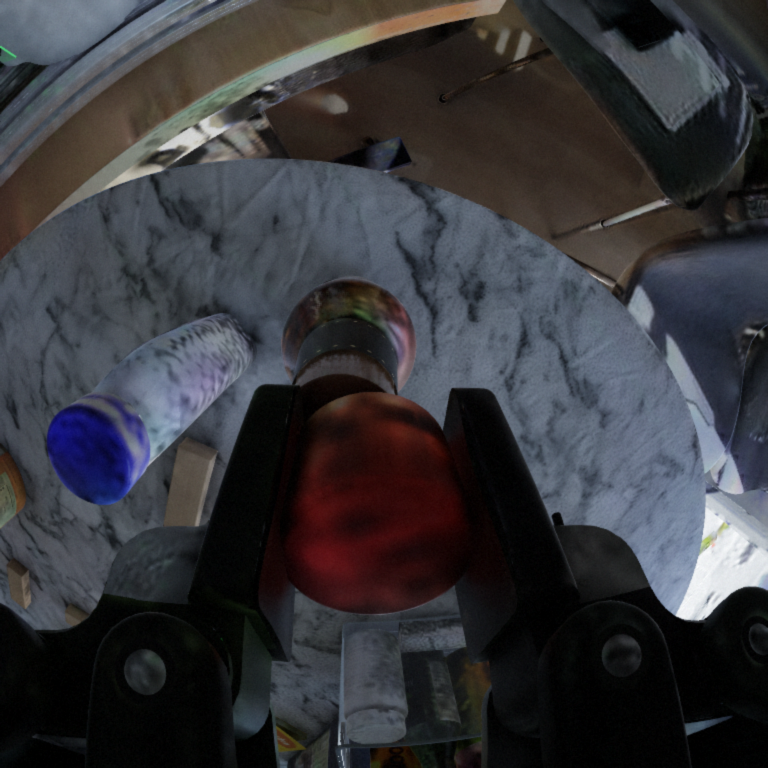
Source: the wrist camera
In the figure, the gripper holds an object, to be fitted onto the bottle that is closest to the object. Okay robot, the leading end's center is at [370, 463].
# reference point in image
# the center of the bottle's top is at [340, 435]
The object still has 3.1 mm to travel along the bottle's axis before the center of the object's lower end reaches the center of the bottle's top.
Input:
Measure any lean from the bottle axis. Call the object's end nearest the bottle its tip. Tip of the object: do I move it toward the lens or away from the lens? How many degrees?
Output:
Away from the lens, 6°
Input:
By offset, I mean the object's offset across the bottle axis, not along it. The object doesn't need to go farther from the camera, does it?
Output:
No, it doesn't.
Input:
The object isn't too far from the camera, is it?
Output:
Yes, it is.
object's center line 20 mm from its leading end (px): [378, 553]
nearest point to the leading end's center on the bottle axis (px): [340, 443]
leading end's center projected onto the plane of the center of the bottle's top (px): [370, 455]
